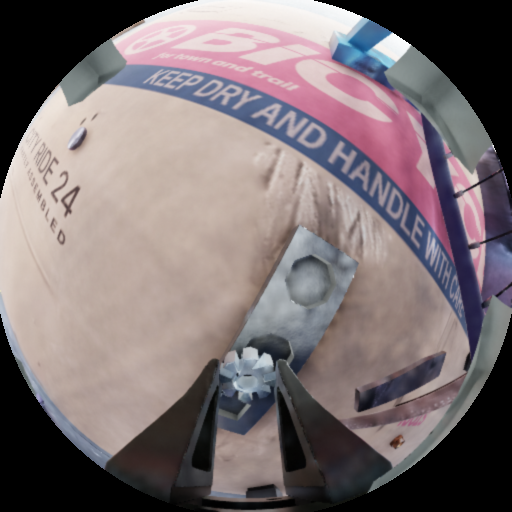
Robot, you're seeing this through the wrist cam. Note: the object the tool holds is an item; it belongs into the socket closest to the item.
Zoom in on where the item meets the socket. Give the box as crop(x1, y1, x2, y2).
crop(140, 280, 300, 440)
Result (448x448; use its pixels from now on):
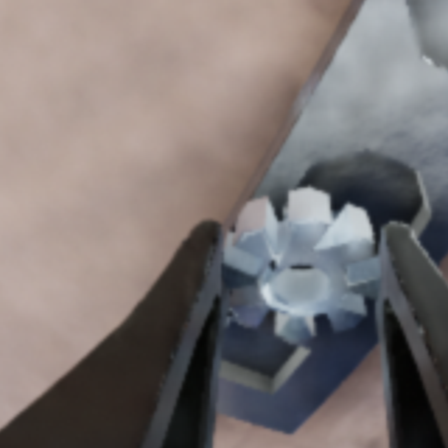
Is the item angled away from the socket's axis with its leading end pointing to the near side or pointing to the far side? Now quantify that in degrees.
Near side, 2.6°
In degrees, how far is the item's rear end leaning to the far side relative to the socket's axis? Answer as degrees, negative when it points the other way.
2.6
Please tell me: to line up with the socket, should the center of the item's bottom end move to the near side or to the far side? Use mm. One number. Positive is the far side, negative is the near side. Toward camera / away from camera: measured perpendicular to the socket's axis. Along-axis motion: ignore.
-1.4
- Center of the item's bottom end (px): (301, 250)
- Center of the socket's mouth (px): (358, 216)
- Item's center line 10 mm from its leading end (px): (301, 279)
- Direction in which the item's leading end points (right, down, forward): [-0.05, 0.00, 1.00]
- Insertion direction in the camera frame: [-0.06, 0.04, 1.00]
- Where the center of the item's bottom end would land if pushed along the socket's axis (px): (300, 228)
